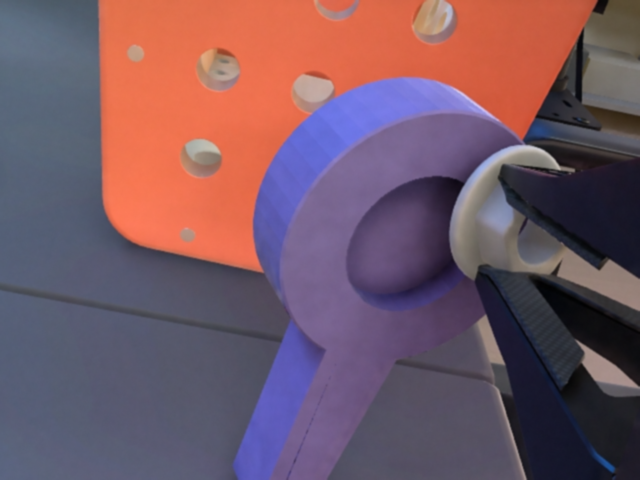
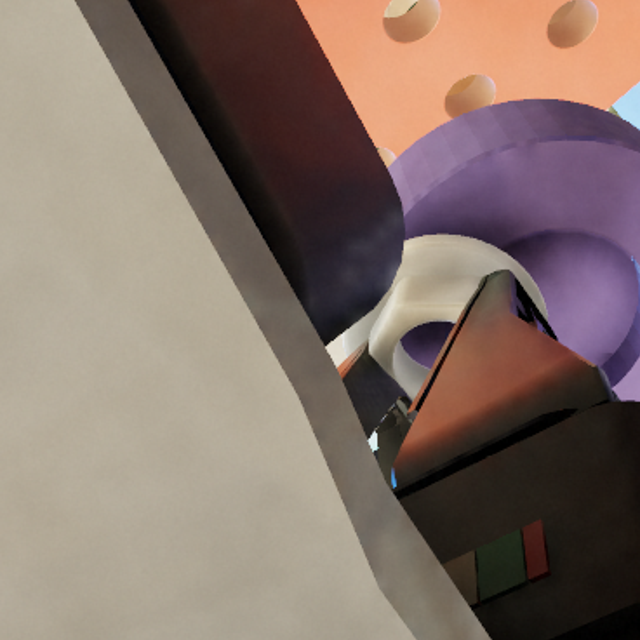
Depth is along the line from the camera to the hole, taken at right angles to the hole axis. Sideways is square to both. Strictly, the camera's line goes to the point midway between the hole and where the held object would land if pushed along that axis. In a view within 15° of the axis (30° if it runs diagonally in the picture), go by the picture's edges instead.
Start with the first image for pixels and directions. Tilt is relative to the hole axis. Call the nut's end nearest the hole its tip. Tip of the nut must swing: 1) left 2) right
2
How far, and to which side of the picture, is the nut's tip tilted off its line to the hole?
12° to the left
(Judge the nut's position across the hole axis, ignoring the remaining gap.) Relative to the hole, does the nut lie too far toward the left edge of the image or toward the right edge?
It lies too far toward the right edge.
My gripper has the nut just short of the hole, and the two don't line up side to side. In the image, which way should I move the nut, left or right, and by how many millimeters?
Left, 19.3 mm
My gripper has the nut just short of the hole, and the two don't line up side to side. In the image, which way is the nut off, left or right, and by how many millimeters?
Right, 19.3 mm
